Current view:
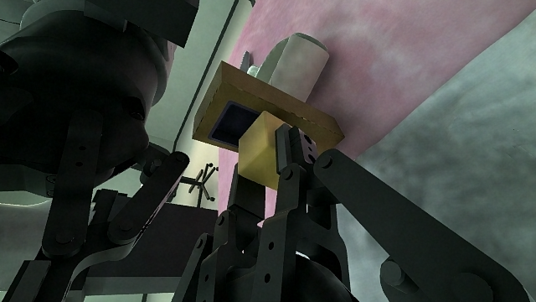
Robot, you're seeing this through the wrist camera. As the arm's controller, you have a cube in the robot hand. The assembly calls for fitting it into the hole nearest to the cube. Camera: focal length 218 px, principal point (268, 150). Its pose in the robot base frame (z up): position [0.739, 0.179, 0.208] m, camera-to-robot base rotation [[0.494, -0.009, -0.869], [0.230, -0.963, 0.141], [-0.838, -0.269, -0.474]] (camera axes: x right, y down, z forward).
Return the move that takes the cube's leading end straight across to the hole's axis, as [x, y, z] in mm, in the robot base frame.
[-5.7, -4.9, 17.1]

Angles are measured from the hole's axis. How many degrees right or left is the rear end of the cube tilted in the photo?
5.1° left.

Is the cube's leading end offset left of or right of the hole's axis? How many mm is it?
18.2 mm right

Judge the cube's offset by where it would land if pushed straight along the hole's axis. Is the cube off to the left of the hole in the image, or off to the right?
It's off to the right.

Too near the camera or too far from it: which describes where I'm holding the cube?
Too far from it.

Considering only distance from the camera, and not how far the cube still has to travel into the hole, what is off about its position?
It is too far from the camera

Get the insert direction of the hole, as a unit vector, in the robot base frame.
[-0.65, 0.76, 0.00]

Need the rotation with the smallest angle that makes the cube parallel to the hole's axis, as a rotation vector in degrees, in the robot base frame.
[5, 4, 0]

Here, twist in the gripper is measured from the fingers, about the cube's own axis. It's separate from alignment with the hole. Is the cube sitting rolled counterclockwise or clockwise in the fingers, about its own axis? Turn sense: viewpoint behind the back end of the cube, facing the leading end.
counterclockwise

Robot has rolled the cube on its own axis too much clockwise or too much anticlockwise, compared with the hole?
clockwise

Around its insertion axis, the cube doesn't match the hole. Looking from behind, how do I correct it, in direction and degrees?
Counter-clockwise by 4.3°
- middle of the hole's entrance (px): (242, 129)
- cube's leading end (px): (269, 135)
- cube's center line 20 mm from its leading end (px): (271, 155)
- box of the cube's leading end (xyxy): [238, 108, 301, 157]
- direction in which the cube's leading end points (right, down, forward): [-0.05, -0.69, 0.72]
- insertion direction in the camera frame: [-0.14, -0.73, 0.67]
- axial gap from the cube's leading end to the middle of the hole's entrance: 6.2 mm
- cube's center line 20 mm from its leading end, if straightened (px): (274, 156)
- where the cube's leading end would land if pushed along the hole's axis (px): (268, 129)
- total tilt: 6.5 deg
